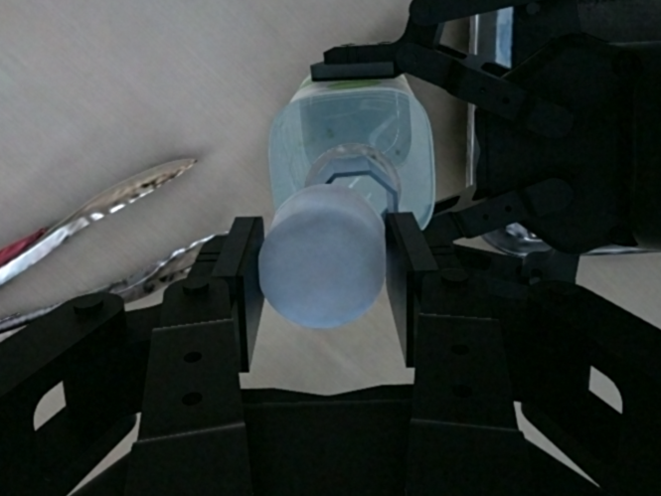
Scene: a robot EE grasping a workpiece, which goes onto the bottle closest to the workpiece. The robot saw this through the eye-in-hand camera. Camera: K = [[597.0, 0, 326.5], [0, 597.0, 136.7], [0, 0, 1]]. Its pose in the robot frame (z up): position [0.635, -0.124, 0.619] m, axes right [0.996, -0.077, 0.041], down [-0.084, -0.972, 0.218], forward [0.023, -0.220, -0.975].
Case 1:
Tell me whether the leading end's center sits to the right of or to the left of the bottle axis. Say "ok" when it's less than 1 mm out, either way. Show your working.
Leading end at (327, 239), bottle at (355, 213)
Gap along the axis ≈ 12.6 mm
Pushed straight on, it lands at (325, 222)
Its miss has a component of 31.1 px to the left
Scale that way ≈ 3.39 px/mm
Offset = 31.1 / 3.39 = 9.2 mm
=> left
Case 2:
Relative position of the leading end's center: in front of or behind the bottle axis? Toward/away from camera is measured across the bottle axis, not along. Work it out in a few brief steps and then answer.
Leading end at (327, 239), bottle at (355, 213)
Gap along the axis ≈ 12.6 mm
Pushed straight on, it lands at (325, 222)
Its miss has a component of 3.9 px away from the viewer
Scale that way ≈ 3.21 px/mm
Offset = 3.9 / 3.21 = 1.2 mm
=> behind
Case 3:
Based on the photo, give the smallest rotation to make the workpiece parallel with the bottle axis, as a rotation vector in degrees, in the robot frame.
[0, 2, 0]
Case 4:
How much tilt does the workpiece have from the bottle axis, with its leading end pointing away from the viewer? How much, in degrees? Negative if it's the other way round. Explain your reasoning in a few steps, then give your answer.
If it were straight, the workpiece would be seen about 22° from end-on
It's seen about 23° from end-on
Its rear end leans 23 - 22 = 1° away from the viewer, so its leading end points toward the viewer
=> -1
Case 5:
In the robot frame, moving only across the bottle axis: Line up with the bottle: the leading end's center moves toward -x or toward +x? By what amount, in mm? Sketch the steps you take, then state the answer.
Move to the right ≈ 9.2 mm, along [1.00, 0.10, 0.00]
Move away from the viewer ≈ -1.2 mm, along [0.10, -1.00, 0.00]
x: 9.2 × 1.0 + -1.2 × 0.1 = 9.1 mm
=> +x, 9.1 mm
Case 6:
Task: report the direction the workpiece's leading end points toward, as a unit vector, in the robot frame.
[0.03, 0.00, -1.00]
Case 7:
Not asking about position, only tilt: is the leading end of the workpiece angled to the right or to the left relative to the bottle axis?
right
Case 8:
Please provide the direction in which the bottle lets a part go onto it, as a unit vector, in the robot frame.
[0.00, 0.00, -1.00]
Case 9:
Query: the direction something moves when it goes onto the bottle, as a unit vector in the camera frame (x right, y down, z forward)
[-0.04, -0.22, 0.98]
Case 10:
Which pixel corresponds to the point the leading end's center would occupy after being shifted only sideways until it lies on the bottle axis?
(359, 229)
